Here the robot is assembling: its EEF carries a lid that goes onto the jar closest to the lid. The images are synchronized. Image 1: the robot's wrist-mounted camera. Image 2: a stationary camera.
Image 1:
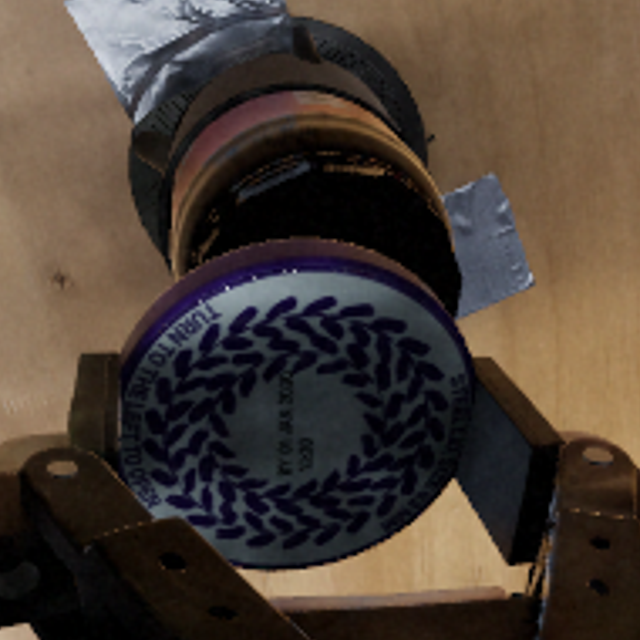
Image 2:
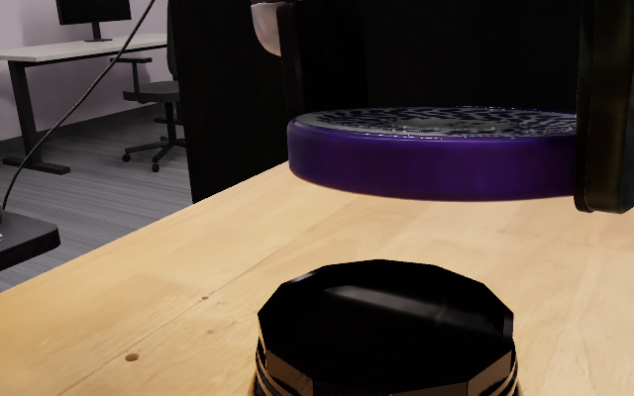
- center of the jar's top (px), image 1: [330, 303]
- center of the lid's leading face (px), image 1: [289, 403]
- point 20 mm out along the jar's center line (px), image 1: [344, 340]
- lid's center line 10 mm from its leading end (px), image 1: [298, 434]
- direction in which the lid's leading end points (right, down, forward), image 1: [-0.01, -0.45, 0.89]
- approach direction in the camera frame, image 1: [0.06, -0.37, 0.93]
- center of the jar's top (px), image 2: [384, 312]
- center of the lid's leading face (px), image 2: [447, 166]
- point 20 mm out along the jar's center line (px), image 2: [385, 234]
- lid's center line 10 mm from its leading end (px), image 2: [448, 118]
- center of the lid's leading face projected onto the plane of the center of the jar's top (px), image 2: [441, 321]
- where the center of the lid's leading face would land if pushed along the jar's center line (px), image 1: [273, 325]
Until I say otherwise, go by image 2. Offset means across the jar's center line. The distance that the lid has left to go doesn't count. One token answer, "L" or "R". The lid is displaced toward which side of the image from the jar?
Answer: R
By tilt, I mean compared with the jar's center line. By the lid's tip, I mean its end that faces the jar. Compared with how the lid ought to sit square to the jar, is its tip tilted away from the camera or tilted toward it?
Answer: Toward it
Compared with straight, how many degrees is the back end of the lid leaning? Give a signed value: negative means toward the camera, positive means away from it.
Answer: +6.3°
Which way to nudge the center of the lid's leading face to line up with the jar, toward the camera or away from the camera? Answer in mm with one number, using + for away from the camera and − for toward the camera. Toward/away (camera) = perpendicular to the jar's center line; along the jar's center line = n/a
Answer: 3
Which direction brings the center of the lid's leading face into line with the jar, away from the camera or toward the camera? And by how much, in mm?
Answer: 3 mm away
